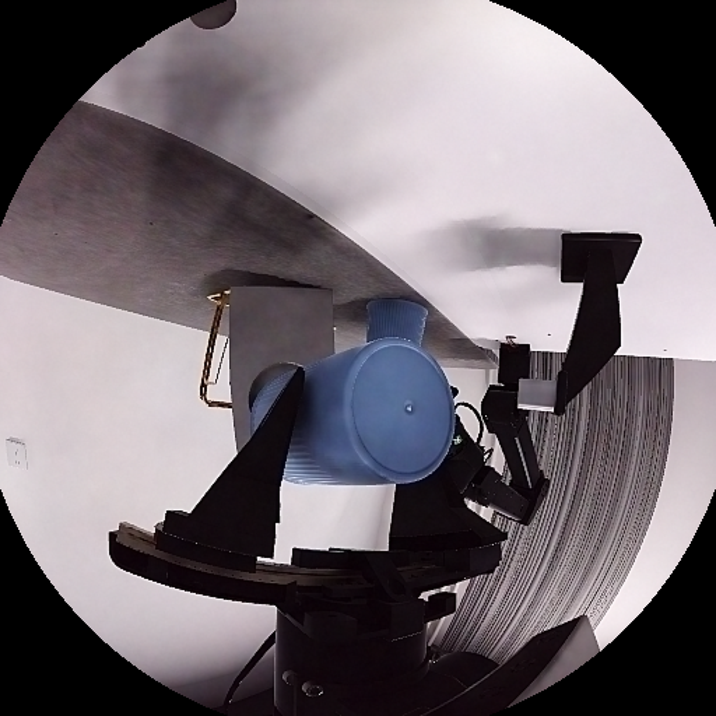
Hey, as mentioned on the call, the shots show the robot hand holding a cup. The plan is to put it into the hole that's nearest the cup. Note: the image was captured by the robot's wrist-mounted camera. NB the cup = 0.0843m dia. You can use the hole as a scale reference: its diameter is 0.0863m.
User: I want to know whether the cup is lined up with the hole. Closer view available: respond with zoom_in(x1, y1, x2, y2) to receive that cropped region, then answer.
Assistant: zoom_in(200, 360, 450, 610)
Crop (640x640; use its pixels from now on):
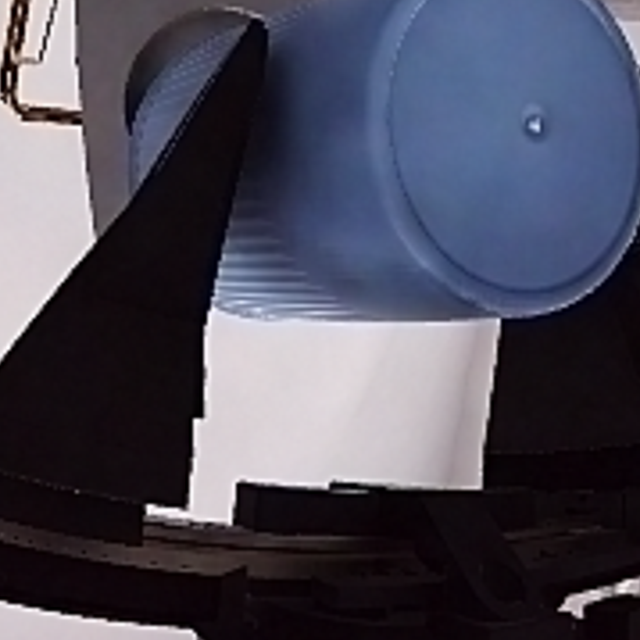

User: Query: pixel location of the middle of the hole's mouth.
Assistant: x=222, y=105

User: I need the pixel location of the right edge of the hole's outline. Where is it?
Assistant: x=316, y=103

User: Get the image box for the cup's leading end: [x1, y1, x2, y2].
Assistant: [126, 27, 403, 319]

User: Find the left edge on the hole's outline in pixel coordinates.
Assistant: x=124, y=106

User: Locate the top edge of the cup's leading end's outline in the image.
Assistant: x=261, y=26

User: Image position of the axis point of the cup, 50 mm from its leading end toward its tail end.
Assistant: x=356, y=157

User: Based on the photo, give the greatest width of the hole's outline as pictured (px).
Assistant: 196 px

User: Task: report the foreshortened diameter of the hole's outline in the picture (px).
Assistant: 191 px

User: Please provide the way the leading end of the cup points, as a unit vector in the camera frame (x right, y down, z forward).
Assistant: [-0.52, 0.29, 0.80]

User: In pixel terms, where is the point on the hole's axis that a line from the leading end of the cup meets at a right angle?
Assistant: x=288, y=144

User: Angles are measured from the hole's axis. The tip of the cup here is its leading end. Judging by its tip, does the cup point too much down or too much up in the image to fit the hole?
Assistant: down

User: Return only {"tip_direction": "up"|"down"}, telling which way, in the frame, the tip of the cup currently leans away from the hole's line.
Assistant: {"tip_direction": "down"}

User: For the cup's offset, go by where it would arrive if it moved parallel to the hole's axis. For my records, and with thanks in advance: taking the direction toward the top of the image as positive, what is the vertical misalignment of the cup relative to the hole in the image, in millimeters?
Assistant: -7.8 mm

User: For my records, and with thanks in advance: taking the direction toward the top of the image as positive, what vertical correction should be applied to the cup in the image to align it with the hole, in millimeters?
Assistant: +7.8 mm
